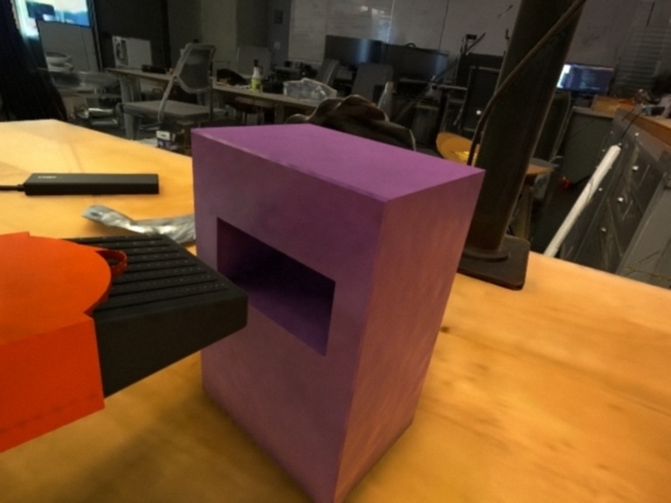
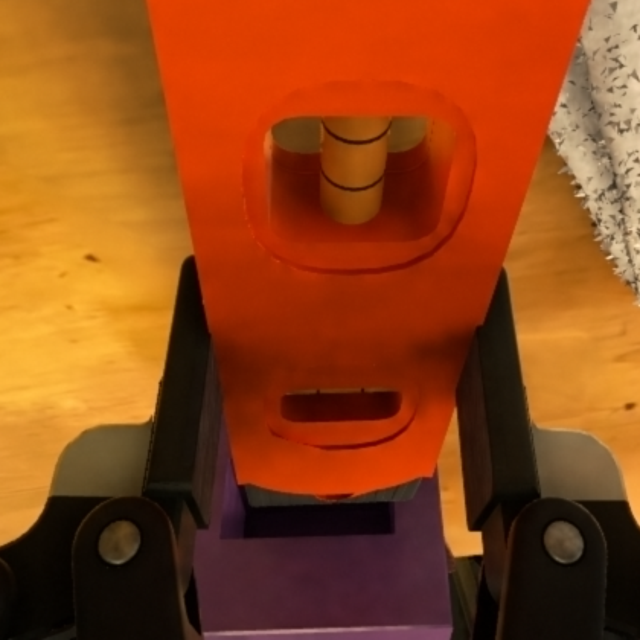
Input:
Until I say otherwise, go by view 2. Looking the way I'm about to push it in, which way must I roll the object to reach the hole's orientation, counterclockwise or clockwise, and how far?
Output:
Clockwise, 2°.
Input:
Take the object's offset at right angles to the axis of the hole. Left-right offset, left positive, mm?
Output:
-5.7 mm
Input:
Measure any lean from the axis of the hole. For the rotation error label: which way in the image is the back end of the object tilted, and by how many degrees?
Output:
Right, 3°
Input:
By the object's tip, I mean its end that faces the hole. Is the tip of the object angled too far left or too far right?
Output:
Too far left
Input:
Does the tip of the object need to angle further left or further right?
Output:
Further right
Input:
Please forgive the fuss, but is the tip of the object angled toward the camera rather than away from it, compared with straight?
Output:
No
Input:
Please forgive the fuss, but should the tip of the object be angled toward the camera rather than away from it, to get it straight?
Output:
Yes
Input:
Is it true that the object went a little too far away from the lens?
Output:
No
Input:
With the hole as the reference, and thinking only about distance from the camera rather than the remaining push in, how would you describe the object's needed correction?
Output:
Further from the camera
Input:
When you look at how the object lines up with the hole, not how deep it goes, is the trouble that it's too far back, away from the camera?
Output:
No
